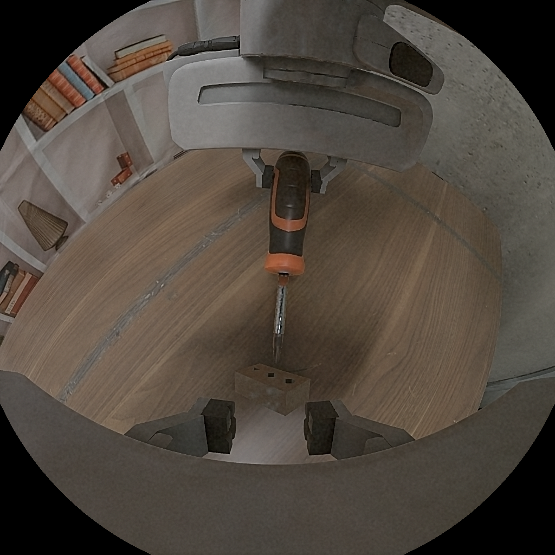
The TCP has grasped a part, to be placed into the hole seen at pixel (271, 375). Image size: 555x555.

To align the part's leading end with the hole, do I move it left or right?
left

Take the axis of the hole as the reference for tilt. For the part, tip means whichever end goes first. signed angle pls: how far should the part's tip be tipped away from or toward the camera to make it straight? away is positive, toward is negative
+5°

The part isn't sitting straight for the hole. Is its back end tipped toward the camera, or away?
Away

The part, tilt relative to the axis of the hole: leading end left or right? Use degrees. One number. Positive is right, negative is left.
-4

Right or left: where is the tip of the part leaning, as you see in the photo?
left

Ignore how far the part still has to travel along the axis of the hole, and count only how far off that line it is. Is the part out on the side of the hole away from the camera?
Yes

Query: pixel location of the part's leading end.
(275, 363)

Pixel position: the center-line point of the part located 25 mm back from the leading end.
(278, 332)

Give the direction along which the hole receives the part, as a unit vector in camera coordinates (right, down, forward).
[-0.02, 1.00, -0.06]

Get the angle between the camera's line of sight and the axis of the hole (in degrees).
67

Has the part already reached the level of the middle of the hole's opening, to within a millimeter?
no
